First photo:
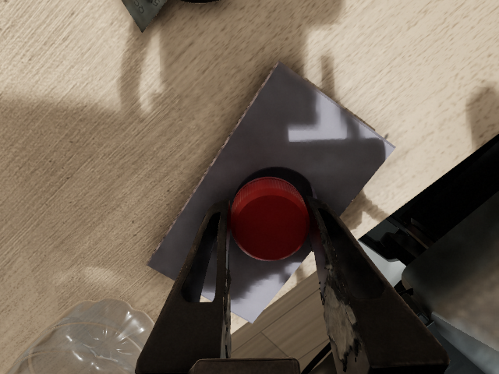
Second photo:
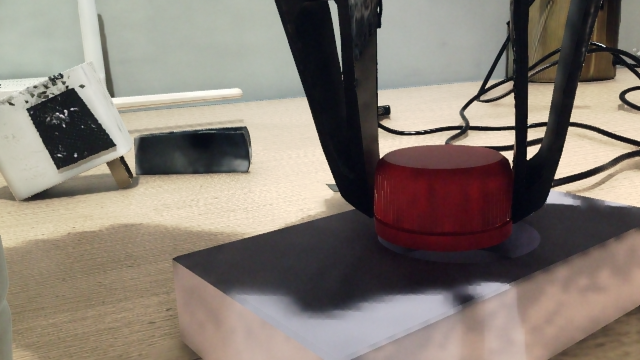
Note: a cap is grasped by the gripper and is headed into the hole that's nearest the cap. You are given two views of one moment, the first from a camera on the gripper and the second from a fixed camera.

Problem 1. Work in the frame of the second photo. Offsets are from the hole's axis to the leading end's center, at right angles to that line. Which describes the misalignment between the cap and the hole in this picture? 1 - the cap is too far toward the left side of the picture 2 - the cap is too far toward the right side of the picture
1
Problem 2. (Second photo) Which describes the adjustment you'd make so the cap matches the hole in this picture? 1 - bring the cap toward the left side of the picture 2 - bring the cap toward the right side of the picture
2
